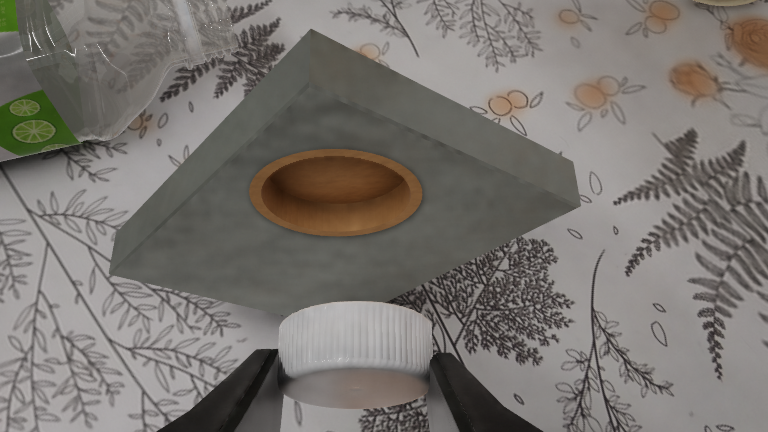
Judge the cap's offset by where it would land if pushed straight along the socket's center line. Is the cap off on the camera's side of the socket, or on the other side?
the other side
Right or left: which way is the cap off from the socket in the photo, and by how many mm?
Right, 4.4 mm
